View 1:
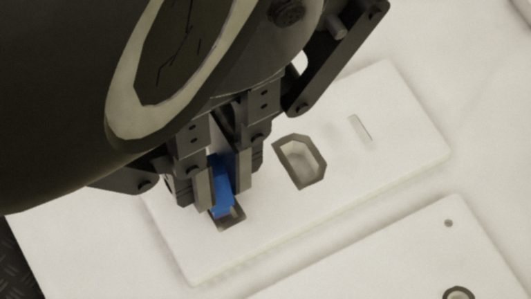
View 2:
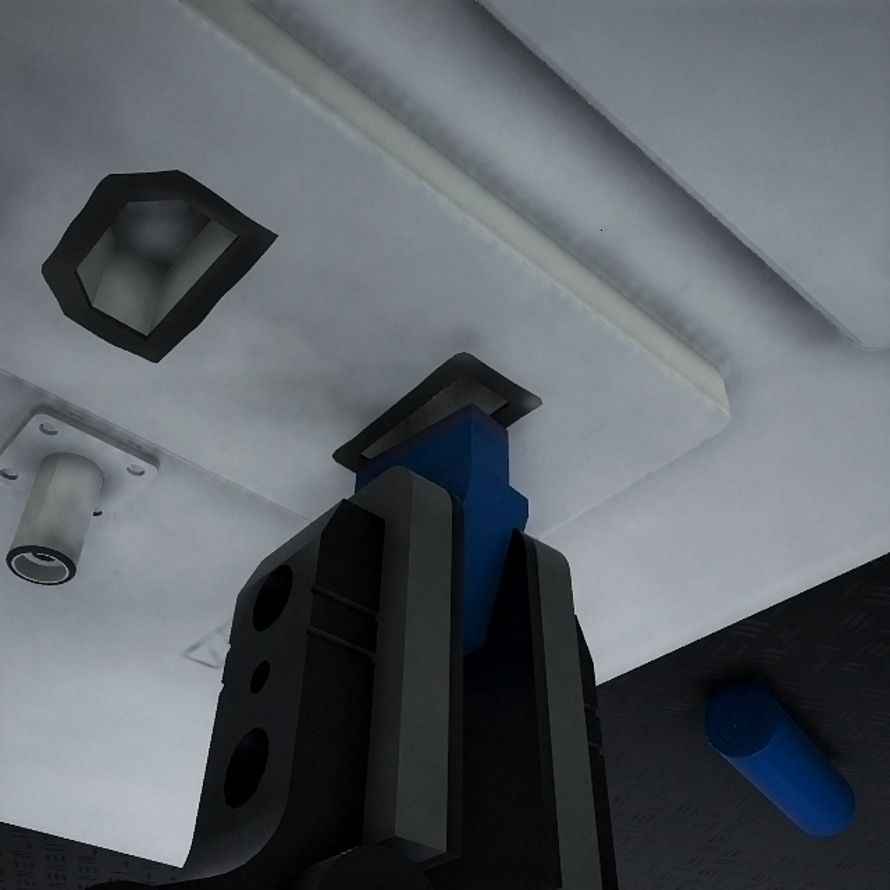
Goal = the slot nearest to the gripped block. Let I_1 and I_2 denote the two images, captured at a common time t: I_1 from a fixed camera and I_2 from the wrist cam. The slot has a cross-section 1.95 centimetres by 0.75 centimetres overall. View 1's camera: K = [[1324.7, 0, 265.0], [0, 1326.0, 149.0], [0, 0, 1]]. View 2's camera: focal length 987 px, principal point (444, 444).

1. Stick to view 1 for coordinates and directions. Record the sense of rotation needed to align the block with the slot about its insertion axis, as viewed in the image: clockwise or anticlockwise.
anticlockwise

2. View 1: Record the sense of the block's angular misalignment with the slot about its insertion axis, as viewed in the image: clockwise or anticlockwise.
clockwise

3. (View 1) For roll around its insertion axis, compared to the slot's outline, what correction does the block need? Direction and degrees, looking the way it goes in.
Counterclockwise 7°

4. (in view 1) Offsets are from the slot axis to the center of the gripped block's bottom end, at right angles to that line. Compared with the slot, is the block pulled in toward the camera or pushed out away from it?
Pushed out

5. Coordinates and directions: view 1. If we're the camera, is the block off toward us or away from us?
away from us

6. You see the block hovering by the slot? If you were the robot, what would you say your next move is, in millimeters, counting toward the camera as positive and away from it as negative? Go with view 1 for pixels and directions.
+0.9 mm

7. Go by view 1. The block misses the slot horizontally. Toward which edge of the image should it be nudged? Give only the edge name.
right

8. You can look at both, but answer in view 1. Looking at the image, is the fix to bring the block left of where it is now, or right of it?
The fix is to bring it right.
